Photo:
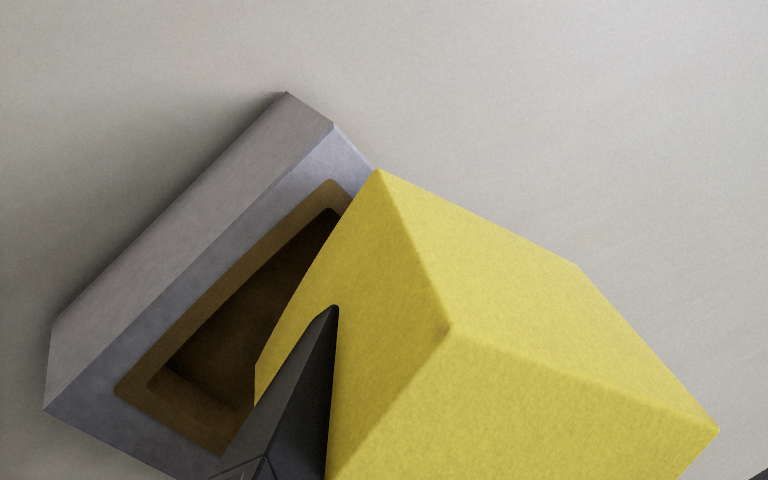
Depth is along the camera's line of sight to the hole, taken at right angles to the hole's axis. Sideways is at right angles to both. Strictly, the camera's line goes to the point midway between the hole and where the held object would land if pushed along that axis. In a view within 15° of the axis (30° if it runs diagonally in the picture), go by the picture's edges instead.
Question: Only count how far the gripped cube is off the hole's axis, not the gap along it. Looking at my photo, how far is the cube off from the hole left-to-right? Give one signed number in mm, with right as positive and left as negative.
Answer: +26.8 mm
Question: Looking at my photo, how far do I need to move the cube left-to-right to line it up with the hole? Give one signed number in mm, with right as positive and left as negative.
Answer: -26.8 mm
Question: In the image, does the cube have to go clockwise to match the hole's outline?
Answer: Yes.
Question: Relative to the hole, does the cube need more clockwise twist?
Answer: Yes.
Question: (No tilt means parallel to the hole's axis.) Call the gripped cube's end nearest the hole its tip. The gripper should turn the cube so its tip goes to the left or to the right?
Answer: So the tip goes to the left.
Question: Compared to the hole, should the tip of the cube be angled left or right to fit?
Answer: Left.
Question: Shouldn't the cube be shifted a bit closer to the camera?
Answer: No
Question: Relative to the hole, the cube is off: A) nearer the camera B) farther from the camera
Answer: A
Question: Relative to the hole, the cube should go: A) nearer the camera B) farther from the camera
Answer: B
